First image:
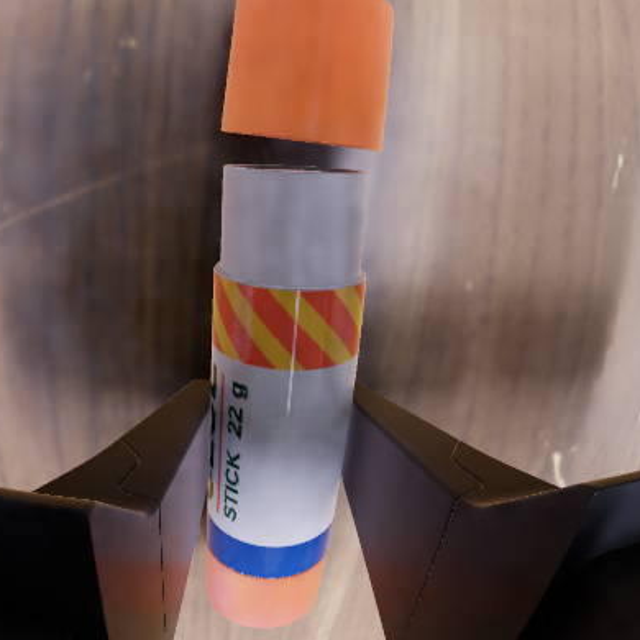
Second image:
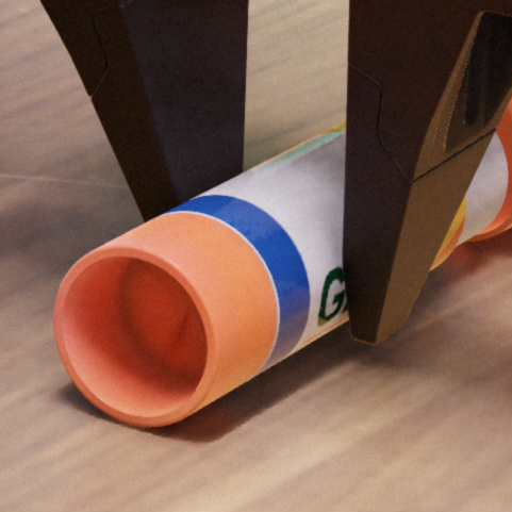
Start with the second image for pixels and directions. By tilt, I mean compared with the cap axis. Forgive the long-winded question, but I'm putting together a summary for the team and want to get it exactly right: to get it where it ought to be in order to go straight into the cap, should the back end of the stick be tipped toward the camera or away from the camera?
Away
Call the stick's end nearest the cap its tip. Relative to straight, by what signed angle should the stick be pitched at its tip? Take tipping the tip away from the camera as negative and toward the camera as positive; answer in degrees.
+4°
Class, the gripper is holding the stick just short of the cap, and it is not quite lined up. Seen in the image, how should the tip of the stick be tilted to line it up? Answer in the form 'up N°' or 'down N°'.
down 2°
